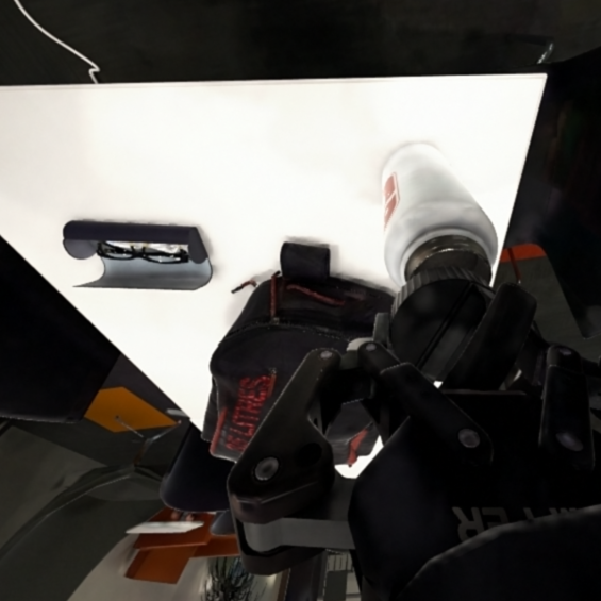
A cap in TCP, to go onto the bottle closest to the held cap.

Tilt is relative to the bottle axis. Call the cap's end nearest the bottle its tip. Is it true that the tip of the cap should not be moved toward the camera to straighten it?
No
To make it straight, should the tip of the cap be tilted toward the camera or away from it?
The tip should be tilted 17° toward the camera.
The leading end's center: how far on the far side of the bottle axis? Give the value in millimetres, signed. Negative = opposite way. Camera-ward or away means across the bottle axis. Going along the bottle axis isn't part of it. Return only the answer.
7.5
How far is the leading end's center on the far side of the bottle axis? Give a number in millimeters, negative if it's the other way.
7.5
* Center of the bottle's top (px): x=450, y=283
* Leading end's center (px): x=443, y=314
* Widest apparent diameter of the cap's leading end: 106 px
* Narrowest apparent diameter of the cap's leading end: 92 px
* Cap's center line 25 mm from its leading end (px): x=451, y=336
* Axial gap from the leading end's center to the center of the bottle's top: 19.3 mm
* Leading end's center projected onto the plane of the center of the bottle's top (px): x=438, y=295
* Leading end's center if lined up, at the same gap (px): x=456, y=303
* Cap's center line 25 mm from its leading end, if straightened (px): x=451, y=346
